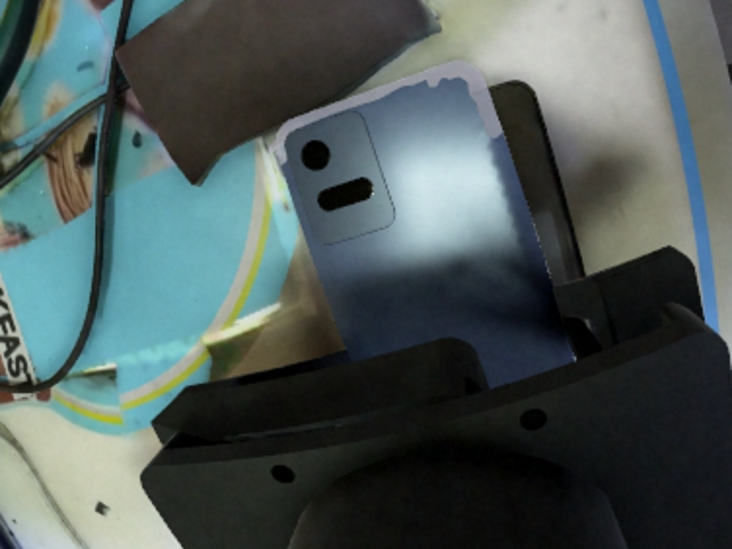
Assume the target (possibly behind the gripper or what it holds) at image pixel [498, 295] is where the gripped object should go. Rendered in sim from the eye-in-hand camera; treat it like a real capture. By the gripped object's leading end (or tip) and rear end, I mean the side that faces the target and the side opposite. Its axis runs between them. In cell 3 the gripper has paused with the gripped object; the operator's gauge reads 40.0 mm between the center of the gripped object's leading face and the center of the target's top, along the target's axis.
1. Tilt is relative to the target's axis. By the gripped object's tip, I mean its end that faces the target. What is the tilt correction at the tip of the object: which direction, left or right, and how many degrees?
Left, 11°
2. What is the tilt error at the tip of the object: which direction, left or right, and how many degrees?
Right, 11°
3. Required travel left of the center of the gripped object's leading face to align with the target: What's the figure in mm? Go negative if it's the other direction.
-26.8
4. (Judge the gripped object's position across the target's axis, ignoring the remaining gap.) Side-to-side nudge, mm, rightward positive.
26.8 mm
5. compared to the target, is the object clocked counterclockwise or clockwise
counterclockwise
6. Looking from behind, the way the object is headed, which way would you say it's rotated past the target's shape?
Counterclockwise.
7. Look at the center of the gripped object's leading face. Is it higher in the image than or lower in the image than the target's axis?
Higher
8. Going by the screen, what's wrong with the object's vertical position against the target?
It's high
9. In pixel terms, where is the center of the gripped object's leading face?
[449, 327]
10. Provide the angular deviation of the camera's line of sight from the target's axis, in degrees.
22°
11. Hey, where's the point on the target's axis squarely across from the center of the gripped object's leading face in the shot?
[528, 326]
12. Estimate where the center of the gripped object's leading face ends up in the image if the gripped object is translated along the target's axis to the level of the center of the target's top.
[433, 294]
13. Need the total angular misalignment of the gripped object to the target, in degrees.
11°
